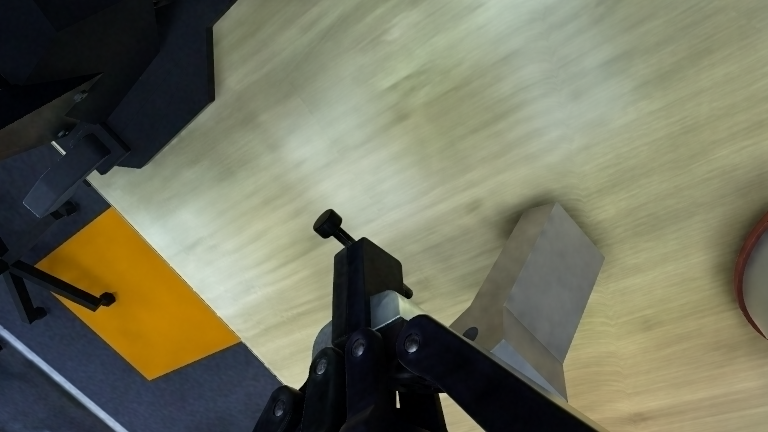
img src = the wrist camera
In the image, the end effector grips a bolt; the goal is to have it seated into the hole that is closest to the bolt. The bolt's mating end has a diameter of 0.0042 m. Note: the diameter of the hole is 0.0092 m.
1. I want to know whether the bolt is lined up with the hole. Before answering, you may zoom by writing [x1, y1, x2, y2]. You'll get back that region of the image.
[370, 270, 490, 390]
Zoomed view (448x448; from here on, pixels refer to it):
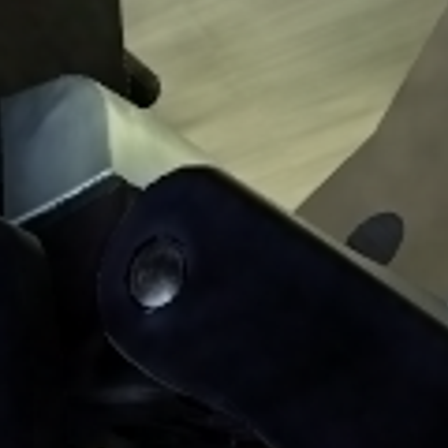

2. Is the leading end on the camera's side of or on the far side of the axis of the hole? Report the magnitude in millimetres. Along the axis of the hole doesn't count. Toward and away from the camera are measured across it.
0.9 mm to the camera's side

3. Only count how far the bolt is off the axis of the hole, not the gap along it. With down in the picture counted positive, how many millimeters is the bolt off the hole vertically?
4.6 mm

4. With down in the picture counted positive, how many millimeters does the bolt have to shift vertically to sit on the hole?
-4.6 mm

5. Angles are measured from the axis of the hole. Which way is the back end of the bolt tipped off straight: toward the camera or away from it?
The back end is tipped toward the camera.

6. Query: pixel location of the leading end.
(149,96)

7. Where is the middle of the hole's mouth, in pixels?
(370,246)

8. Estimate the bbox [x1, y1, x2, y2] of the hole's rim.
[337, 211, 404, 283]

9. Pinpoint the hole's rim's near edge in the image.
(388,263)

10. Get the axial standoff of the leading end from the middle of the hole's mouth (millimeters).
31.3

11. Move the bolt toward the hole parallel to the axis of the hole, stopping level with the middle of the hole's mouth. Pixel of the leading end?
(345,281)
